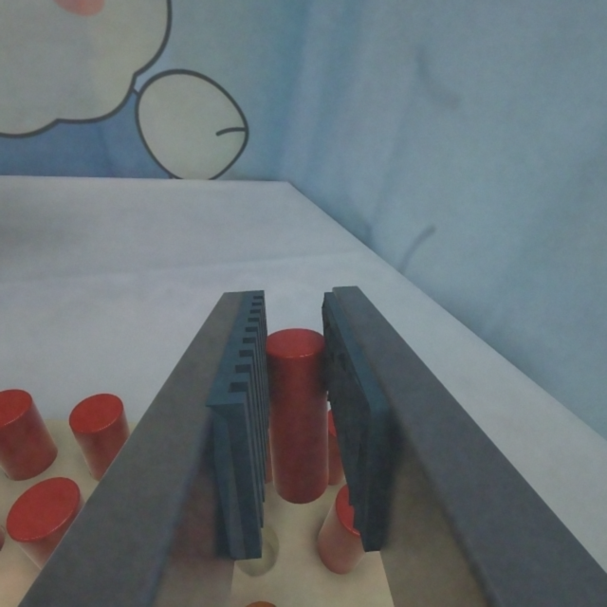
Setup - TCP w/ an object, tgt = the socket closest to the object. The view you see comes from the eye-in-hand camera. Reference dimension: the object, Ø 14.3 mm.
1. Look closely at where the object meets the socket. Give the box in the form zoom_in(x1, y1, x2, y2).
zoom_in(130, 220, 480, 570)
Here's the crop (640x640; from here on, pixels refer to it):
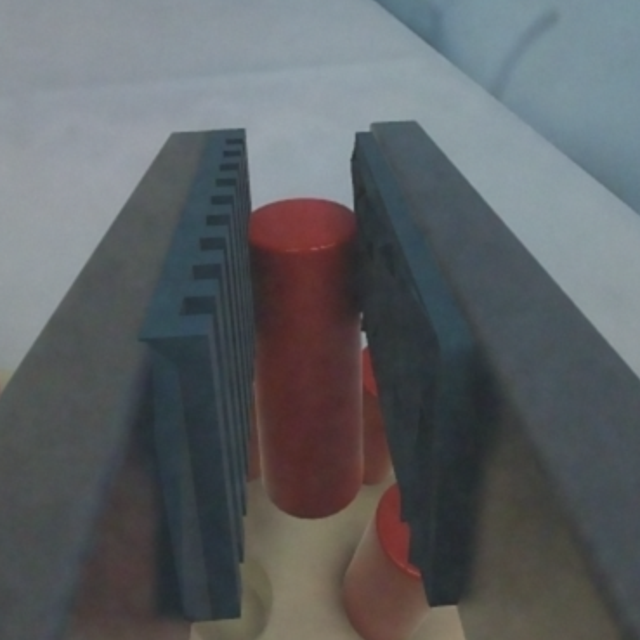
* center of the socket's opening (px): x=232, y=598
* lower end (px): x=312, y=475
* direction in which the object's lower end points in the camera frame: [0.03, 0.94, 0.33]
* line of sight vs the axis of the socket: 18 deg
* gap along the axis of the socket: 36 mm
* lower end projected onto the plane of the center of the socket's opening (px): x=282, y=576
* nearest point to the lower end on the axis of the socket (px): x=251, y=499
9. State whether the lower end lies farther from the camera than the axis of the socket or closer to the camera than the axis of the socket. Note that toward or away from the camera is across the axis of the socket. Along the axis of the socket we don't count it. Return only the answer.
farther
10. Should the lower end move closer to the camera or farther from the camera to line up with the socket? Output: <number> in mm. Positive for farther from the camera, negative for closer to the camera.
-5
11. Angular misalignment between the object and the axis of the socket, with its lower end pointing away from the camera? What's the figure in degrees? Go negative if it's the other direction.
-14
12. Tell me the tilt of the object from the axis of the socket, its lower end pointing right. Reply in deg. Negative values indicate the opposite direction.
14
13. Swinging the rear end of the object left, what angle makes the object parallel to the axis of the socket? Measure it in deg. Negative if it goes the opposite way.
-14
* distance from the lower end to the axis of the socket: 9 mm
